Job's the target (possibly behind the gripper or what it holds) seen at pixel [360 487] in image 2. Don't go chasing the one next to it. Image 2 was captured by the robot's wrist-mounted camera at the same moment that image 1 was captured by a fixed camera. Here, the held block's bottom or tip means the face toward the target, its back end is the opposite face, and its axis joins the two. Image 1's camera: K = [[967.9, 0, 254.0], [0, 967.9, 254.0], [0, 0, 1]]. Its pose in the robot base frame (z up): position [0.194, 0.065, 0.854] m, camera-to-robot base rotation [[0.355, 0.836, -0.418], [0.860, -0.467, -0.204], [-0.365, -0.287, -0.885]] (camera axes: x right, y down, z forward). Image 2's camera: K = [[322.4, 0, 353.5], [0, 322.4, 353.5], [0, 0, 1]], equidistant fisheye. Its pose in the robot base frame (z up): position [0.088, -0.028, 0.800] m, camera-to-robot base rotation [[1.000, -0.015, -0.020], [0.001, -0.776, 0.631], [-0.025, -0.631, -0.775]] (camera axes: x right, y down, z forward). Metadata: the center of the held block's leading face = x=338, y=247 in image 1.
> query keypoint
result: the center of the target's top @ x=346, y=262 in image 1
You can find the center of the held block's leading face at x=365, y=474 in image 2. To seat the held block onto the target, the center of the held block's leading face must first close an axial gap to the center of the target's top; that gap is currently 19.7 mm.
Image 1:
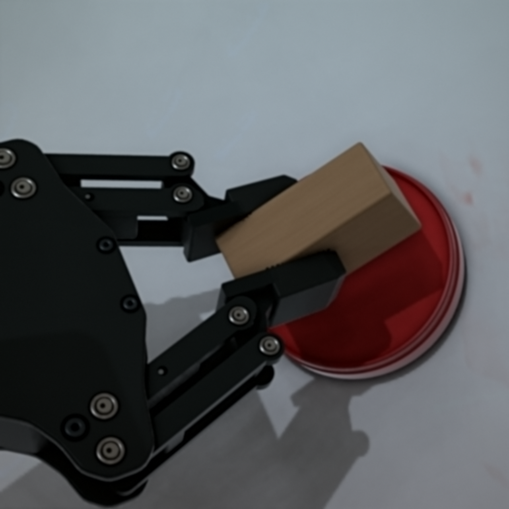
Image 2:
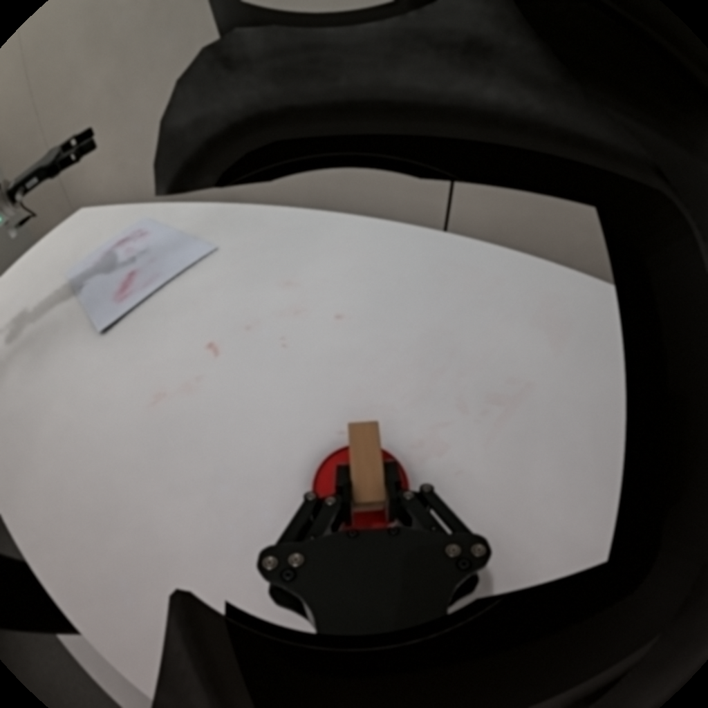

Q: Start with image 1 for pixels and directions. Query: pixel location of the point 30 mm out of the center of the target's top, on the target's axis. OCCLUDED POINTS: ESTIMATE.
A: x=314, y=231
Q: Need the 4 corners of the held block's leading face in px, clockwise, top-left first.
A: x=259, y=266, x=393, y=179, x=423, y=228, x=284, y=316
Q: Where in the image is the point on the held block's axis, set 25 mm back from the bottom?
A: x=305, y=221
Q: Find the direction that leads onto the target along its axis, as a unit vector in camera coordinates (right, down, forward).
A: [0.37, 0.29, 0.89]
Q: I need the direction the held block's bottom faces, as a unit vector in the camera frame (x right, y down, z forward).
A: [0.41, 0.26, 0.88]
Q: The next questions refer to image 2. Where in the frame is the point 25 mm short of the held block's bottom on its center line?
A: x=366, y=462
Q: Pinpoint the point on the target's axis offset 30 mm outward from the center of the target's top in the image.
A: x=360, y=473
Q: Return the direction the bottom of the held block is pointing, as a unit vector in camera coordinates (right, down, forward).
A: [0.02, 0.59, 0.80]
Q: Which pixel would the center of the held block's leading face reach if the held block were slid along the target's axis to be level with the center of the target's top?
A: x=365, y=483
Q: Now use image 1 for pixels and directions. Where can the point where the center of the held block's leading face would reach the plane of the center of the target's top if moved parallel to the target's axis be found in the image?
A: x=358, y=267
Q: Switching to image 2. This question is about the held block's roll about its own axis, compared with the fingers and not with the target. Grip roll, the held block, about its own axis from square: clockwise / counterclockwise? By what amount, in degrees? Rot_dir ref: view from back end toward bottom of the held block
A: counterclockwise, 1 degree
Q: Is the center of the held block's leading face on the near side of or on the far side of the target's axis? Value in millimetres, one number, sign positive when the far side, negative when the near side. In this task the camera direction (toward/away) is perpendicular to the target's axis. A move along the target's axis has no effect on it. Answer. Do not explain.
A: 2.6
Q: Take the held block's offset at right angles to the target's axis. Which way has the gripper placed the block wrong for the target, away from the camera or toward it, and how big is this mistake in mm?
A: Away from the camera, 2.6 mm.
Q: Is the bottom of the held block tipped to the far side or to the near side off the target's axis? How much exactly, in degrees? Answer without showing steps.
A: far side, 3 degrees
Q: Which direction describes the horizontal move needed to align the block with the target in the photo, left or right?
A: Left
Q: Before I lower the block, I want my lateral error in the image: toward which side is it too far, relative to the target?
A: The right.
